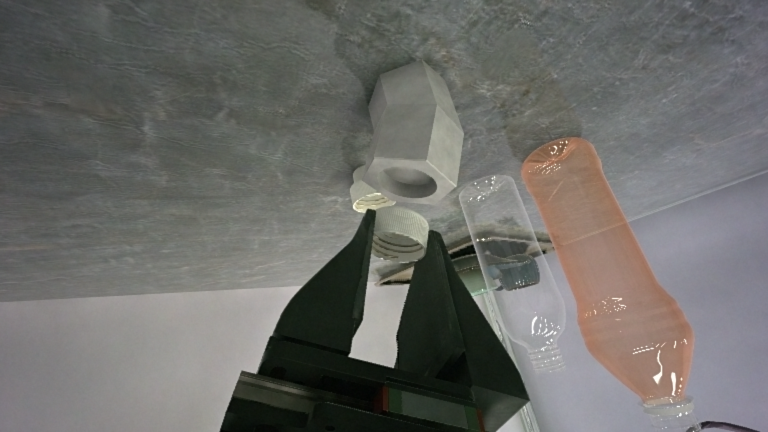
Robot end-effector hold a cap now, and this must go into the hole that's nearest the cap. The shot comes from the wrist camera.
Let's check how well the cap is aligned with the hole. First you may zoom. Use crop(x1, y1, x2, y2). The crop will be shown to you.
crop(330, 150, 490, 310)
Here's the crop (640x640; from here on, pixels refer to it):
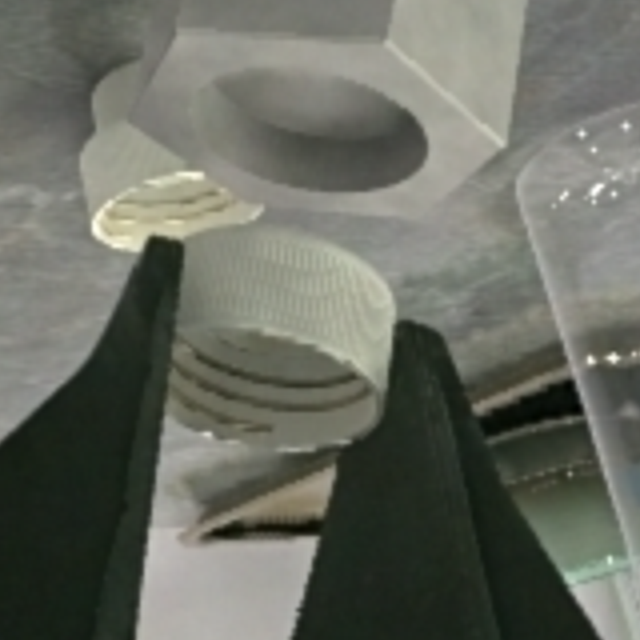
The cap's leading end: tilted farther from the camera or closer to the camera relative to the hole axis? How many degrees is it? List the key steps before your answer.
Leading end at (274, 289)
10 mm back along its center line: (260, 361)
If it were straight, that would be at (258, 366)
The difference has a component of 4.3 px closer to the camera
At about 2.85 px/mm, that's 4.3 / 2.85 = 1.5 mm
Its back end leans asin(1.5 / 10) = 9° that way, so its leading end points farther from the camera
Answer: farther, 9°
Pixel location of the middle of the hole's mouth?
(307, 134)
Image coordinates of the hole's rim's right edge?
(426, 158)
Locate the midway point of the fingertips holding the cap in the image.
(236, 381)
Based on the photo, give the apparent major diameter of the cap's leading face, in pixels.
243 px
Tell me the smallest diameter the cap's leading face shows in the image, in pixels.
126 px
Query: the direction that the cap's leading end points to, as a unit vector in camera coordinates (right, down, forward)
[0.18, -0.83, 0.53]
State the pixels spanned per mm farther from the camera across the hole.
3.9
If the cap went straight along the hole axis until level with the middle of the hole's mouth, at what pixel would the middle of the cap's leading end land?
(306, 134)
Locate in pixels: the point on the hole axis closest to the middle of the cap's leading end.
(276, 289)
